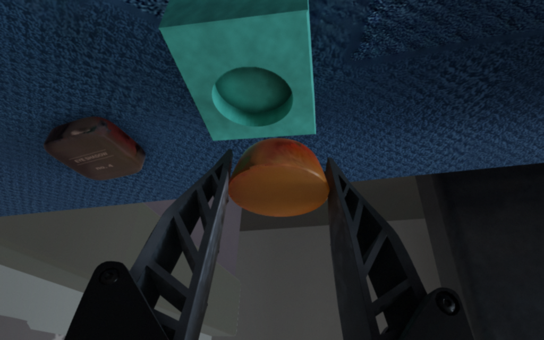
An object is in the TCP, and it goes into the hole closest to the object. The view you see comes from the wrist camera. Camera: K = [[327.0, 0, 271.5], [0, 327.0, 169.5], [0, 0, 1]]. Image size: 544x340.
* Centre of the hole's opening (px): (252, 99)
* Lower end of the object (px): (279, 160)
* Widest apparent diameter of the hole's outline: 82 px
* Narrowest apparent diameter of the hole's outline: 59 px
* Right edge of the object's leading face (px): (315, 162)
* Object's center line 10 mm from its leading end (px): (278, 180)
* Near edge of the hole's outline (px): (253, 66)
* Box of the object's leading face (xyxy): [242, 136, 316, 180]
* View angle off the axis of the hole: 45°
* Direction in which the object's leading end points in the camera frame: [0.04, -0.82, 0.57]
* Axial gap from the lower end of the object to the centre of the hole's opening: 33.4 mm
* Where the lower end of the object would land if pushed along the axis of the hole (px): (281, 103)
